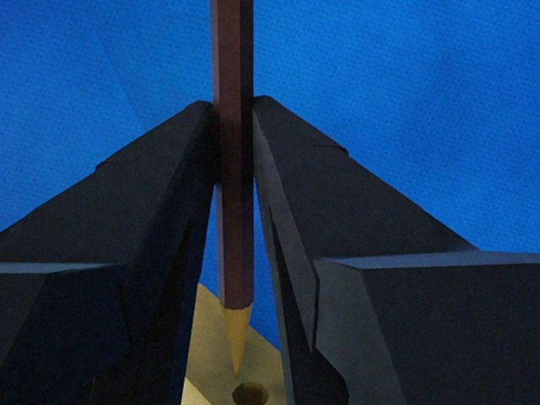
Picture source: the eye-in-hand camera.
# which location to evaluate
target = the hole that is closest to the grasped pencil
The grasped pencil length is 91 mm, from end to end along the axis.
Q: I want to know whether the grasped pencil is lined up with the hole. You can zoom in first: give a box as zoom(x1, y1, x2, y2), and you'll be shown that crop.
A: zoom(140, 215, 330, 405)
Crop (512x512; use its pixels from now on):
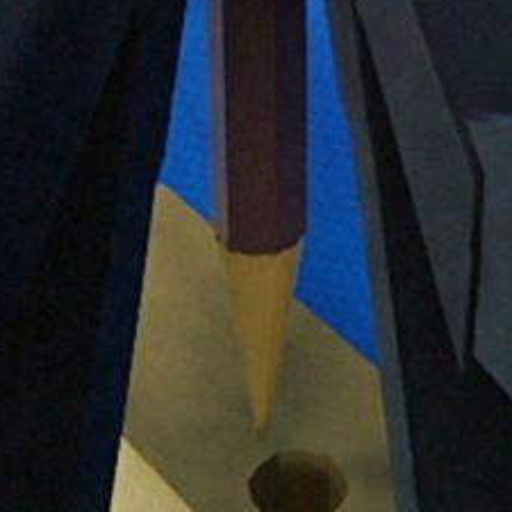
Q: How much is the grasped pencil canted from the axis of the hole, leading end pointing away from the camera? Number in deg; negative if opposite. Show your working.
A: Leading end at (262, 440)
30 mm back along its center line: (257, 113)
If it were straight, that would be at (254, 133)
The difference has a component of 21.5 px farther from the camera
At about 8.23 px/mm, that's 21.5 / 8.23 = 2.6 mm
Its tail end leans asin(2.6 / 30) = 5° that way, so its leading end points closer to the camera
Final answer: -5
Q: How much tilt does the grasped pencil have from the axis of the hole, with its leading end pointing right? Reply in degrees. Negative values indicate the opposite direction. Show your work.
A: Leading end at (262, 440)
30 mm back along its center line: (257, 113)
If it were straight, that would be at (254, 133)
The difference has a component of 2.5 px right
At about 14.06 px/mm, that's 2.5 / 14.06 = 0.2 mm
Its tail end leans asin(0.2 / 30) = 0° that way
Final answer: 0
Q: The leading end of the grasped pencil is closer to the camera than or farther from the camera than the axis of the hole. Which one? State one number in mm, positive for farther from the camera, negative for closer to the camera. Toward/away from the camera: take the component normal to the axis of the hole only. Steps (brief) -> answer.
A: Leading end at (262, 440), hole at (298, 486)
Gap along the axis ≈ 2.9 mm
Pushed straight in, it lands at (263, 466)
Its miss has a component of 21.2 px farther from the camera
Scale that way ≈ 9.54 px/mm
Offset = 21.2 / 9.54 = 2.2 mm
Final answer: 2.2
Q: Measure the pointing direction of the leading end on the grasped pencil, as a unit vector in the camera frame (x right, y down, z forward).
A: [-0.01, 0.90, 0.43]
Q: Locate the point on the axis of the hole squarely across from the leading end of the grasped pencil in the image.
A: (297, 460)
